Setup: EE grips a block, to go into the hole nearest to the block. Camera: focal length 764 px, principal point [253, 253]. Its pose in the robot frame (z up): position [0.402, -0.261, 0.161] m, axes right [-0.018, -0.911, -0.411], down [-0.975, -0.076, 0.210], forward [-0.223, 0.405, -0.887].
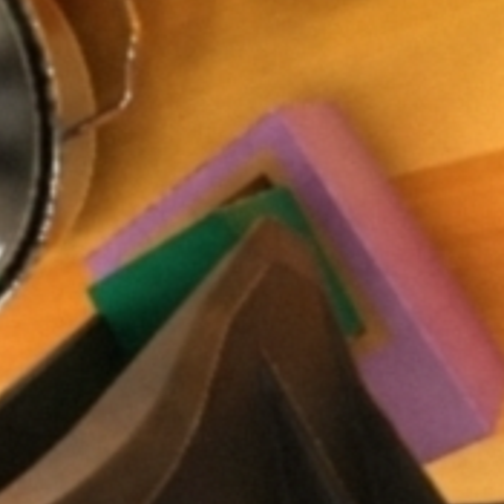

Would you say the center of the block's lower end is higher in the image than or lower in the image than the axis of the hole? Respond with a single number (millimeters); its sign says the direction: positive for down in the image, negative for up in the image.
-3
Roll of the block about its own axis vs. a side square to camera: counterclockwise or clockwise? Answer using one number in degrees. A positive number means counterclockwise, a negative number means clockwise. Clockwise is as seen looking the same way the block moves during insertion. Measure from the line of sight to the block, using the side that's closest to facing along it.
-4.9
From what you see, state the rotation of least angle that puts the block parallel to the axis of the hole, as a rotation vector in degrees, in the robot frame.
[0, 0, 0]
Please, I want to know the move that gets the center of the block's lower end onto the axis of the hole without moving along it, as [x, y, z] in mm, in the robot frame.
[-2.6, 3.7, 0.0]
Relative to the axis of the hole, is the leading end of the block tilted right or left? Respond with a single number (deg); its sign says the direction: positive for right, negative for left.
-0.4
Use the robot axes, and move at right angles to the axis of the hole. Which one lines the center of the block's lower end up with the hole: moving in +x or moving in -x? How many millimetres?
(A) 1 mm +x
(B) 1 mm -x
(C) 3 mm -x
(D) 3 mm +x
C
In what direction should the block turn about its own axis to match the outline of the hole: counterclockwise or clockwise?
counterclockwise
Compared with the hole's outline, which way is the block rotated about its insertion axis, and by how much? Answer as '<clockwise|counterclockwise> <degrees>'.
clockwise 5.1
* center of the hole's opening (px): [246, 296]
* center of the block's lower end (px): [263, 285]
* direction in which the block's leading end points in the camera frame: [0.41, -0.22, 0.89]
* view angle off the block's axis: 28.0°
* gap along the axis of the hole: 0 mm
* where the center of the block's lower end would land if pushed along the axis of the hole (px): [264, 285]
